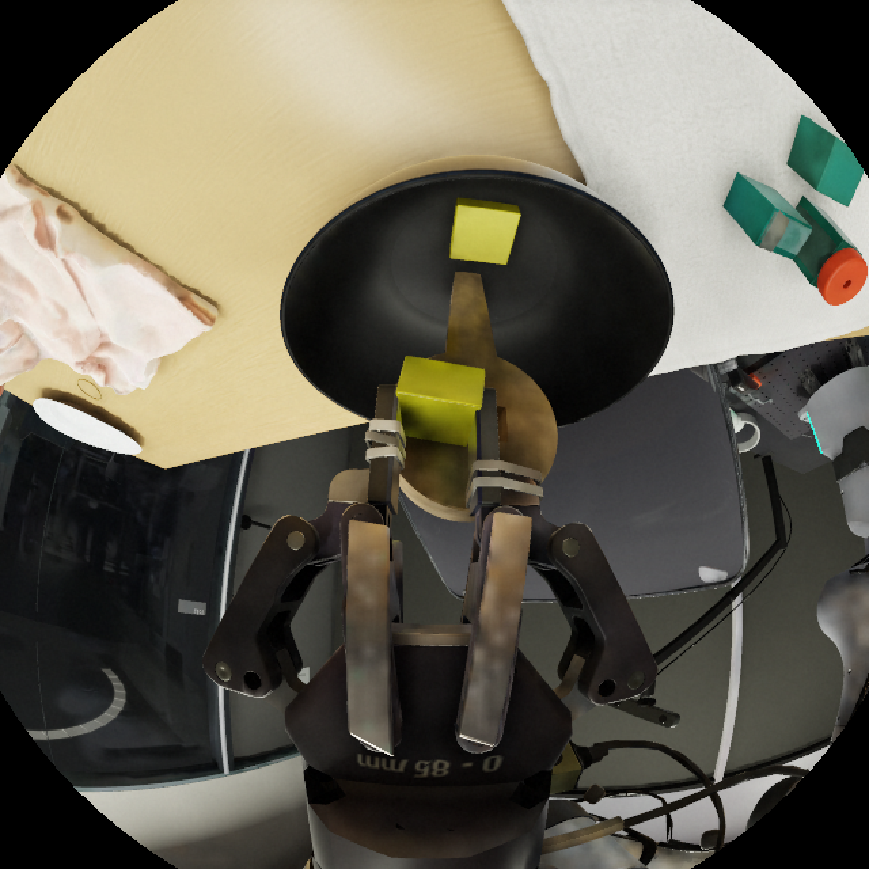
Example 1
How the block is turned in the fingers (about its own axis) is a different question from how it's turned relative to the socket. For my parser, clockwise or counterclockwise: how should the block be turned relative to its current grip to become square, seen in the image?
counterclockwise
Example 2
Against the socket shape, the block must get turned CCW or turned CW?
CCW
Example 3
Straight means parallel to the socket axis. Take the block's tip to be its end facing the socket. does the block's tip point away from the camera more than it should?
no
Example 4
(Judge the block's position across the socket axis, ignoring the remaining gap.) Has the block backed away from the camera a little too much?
No
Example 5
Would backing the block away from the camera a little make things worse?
No
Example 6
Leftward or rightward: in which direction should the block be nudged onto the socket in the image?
Rightward
